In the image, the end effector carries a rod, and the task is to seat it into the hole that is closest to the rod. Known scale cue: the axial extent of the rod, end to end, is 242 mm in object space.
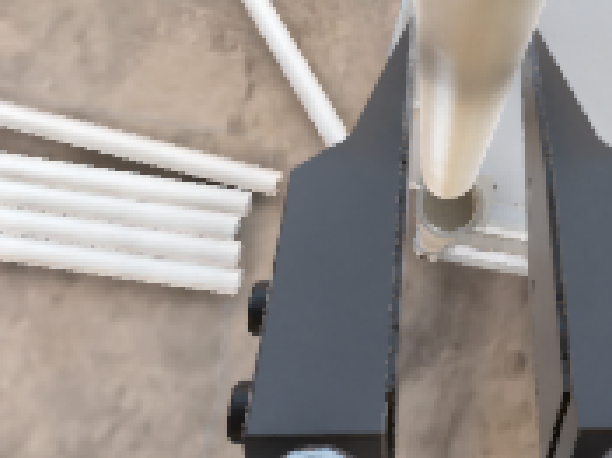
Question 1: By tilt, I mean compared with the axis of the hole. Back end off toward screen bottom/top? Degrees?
Toward screen top, 2°
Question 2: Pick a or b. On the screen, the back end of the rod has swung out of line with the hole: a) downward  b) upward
b
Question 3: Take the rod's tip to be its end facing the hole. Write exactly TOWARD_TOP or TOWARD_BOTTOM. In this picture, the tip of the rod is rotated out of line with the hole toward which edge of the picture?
TOWARD_BOTTOM
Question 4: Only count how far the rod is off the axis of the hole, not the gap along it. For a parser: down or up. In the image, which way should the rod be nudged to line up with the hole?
down
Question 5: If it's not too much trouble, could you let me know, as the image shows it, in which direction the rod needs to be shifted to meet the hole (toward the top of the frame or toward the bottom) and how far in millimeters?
Toward the bottom of the frame, 7.5 mm
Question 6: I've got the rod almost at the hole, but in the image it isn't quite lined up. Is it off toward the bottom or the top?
top
